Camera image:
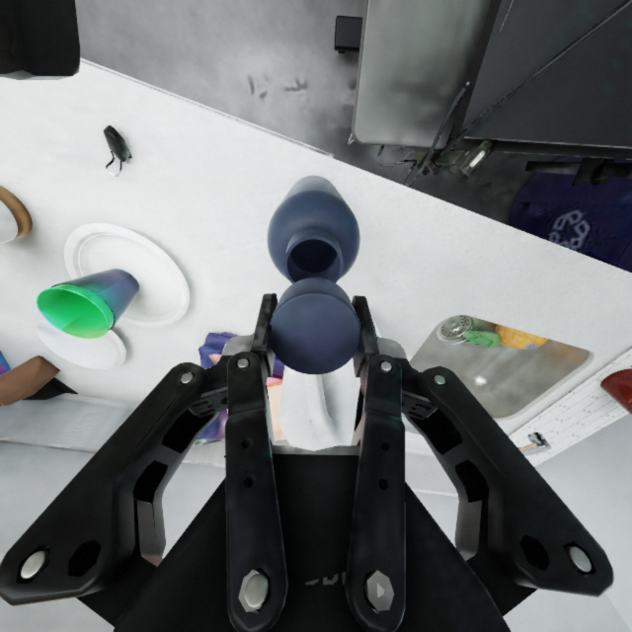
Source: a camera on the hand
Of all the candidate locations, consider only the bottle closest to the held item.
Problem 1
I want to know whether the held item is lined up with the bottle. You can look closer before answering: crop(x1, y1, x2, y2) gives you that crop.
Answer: crop(200, 170, 410, 380)
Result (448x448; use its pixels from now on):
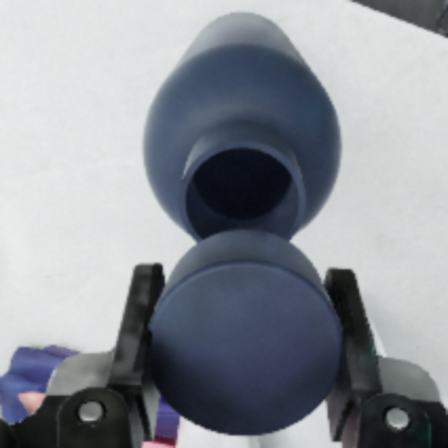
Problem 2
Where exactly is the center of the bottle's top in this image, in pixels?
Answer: (242, 205)
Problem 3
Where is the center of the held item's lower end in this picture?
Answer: (244, 307)
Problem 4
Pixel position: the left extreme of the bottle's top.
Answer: (177, 205)
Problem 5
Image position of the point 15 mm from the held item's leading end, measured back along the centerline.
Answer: (244, 330)
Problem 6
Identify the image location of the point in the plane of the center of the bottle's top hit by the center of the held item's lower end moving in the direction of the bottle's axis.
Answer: (244, 261)
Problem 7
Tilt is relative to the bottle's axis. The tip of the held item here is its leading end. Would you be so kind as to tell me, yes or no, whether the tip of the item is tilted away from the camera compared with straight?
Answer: Yes
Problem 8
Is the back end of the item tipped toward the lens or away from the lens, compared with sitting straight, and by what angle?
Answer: Toward the lens, 12°
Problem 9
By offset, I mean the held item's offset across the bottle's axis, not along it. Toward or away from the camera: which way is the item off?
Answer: Away from the camera
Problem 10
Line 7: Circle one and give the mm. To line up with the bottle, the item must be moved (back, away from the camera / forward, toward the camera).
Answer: Forward, toward the camera, 18 mm
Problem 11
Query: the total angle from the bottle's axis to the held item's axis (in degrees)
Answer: 12
